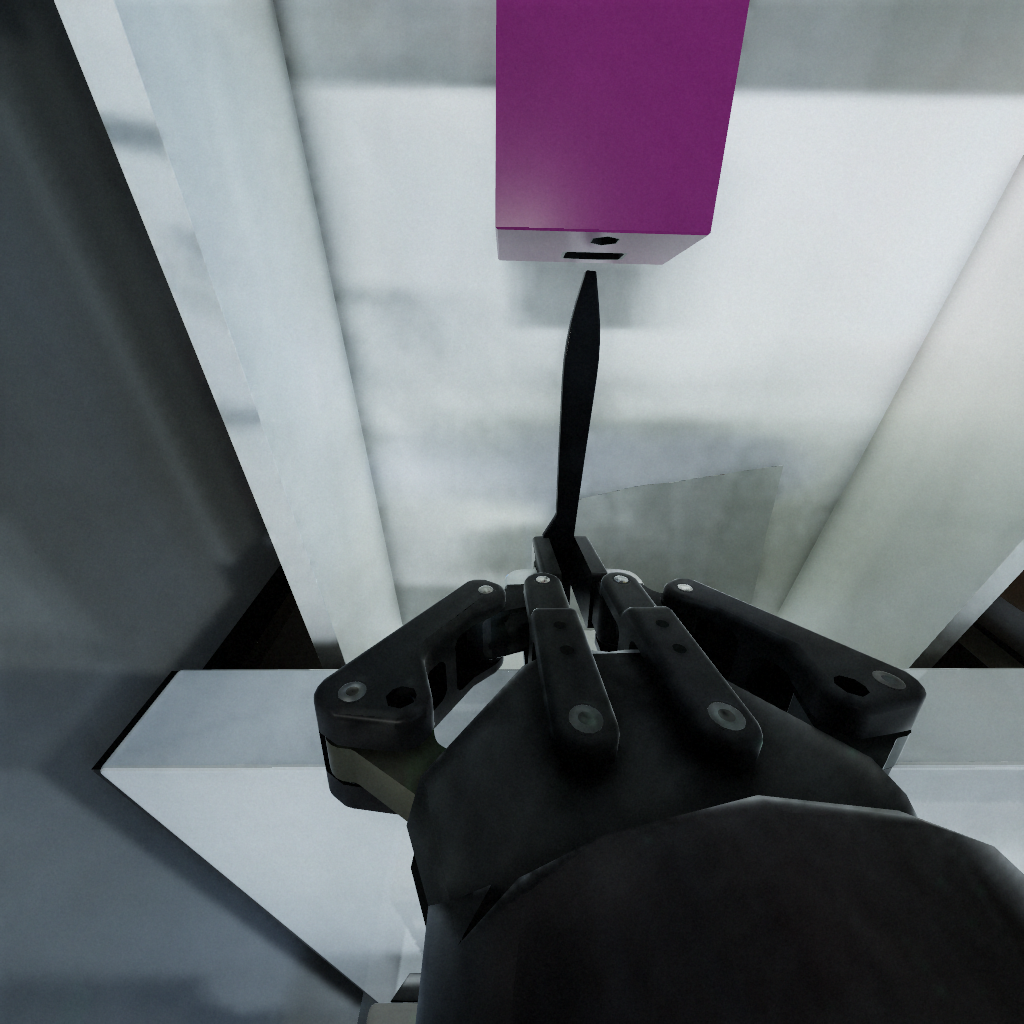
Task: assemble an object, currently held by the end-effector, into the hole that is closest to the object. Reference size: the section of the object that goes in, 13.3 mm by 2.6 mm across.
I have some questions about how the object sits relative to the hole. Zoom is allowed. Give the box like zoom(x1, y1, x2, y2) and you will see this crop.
zoom(510, 220, 690, 400)
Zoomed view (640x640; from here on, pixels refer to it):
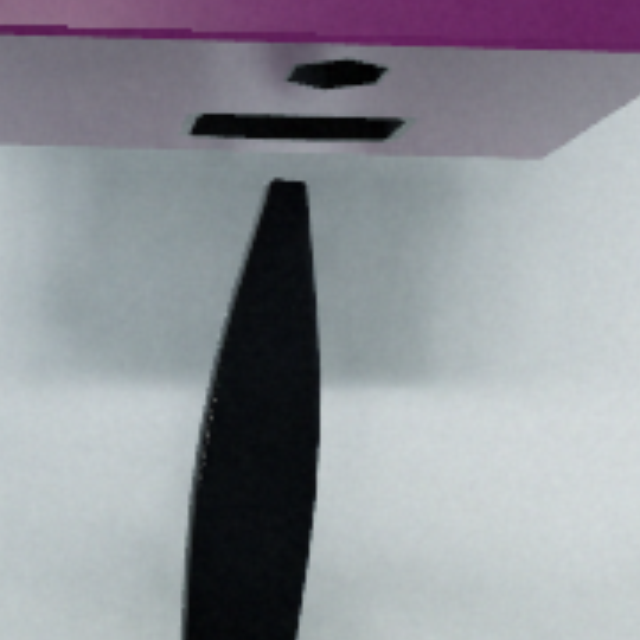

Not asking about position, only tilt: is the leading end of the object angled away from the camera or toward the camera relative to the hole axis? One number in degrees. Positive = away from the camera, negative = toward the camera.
1

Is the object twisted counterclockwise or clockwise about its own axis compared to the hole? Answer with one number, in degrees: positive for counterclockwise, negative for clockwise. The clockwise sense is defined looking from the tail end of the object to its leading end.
-13

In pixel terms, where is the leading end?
(285, 181)

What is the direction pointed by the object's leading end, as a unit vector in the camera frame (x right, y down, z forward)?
[0.04, -0.94, -0.33]

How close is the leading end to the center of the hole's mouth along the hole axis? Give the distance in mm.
4 mm

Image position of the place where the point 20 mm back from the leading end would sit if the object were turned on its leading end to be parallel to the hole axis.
(267, 409)

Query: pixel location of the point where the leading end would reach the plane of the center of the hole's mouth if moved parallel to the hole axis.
(289, 129)

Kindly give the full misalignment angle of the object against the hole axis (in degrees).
2°
